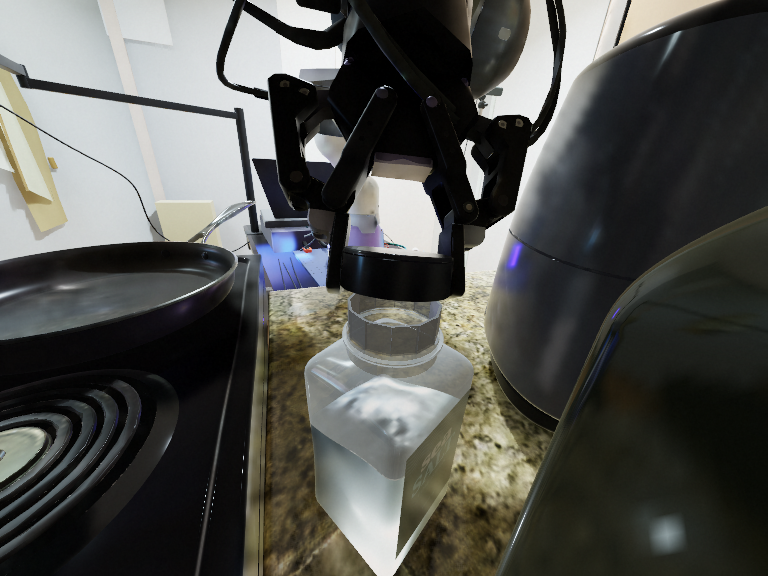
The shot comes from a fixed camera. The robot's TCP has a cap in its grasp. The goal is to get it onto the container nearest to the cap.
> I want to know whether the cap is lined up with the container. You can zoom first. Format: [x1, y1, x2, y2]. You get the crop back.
[300, 220, 470, 390]
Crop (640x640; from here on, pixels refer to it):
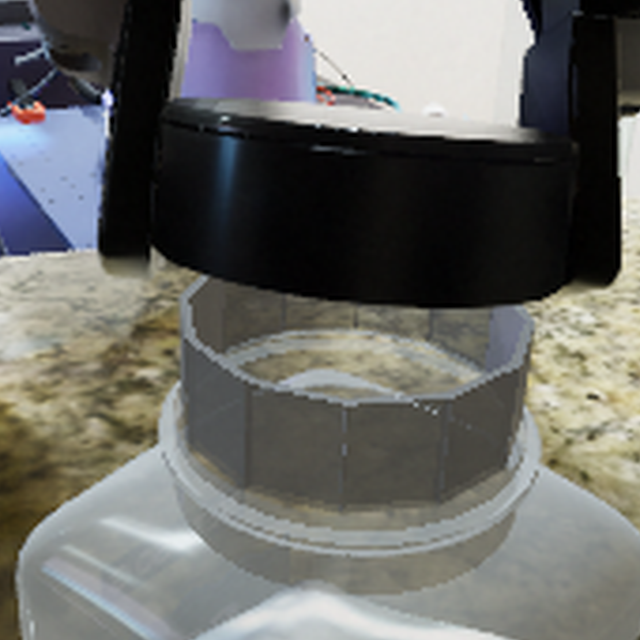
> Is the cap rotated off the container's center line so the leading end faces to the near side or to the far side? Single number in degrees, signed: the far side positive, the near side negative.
-14
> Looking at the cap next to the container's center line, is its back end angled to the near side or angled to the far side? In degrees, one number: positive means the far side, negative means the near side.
14
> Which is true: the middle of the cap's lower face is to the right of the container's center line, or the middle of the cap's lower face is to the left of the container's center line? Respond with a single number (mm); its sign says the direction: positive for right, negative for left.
0
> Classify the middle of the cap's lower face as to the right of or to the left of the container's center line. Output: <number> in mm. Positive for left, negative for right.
0
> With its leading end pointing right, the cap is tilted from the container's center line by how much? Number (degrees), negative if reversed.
-2
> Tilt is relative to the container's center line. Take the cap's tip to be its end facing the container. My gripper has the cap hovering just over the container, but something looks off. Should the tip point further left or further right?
Further right.
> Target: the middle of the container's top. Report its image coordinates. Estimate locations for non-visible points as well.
(355, 308)
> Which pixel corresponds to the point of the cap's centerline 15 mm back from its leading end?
(367, 148)
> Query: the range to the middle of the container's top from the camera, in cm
14.6 cm
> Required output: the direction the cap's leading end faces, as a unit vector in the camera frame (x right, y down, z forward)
[-0.09, 0.98, 0.18]
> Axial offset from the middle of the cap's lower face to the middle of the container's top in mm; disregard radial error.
8 mm
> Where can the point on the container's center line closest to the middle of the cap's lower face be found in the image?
(359, 258)
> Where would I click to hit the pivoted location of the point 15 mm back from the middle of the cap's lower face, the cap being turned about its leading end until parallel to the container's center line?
(363, 153)
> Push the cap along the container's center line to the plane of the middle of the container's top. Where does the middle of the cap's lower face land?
(352, 308)
